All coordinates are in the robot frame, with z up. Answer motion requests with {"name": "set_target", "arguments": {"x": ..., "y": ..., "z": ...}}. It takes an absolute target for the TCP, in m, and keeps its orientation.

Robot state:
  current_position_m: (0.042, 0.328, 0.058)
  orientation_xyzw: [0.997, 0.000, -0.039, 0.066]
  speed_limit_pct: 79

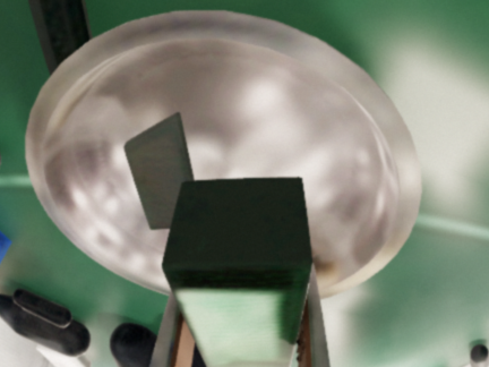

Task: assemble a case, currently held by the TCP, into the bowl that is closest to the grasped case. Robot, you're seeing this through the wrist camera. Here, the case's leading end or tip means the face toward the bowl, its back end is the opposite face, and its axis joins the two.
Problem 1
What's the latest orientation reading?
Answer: [0.997, 0.000, -0.039, 0.066]
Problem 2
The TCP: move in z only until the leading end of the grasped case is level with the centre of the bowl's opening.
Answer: {"name": "set_target", "arguments": {"x": 0.042, "y": 0.328, "z": 0.047}}
